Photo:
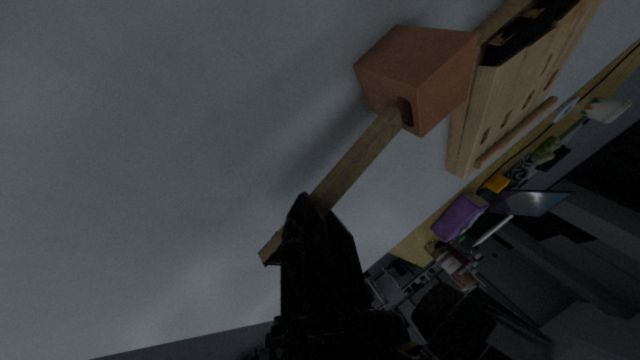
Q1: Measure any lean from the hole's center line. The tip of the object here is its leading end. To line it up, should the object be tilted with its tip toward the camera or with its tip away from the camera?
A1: Tilt it 2° with its tip toward the camera.
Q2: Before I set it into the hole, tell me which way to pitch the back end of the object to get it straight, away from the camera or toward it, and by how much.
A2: Away from the camera by 2°
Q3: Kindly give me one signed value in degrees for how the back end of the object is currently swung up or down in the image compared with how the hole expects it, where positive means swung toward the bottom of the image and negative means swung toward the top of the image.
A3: +7°
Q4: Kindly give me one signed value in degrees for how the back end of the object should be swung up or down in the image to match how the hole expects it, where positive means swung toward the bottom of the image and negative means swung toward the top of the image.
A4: -7°
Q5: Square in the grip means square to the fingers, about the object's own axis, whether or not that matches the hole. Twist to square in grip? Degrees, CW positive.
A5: -12°
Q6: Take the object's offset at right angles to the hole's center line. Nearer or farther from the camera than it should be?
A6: farther
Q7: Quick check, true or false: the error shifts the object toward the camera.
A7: False
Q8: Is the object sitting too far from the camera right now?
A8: Yes
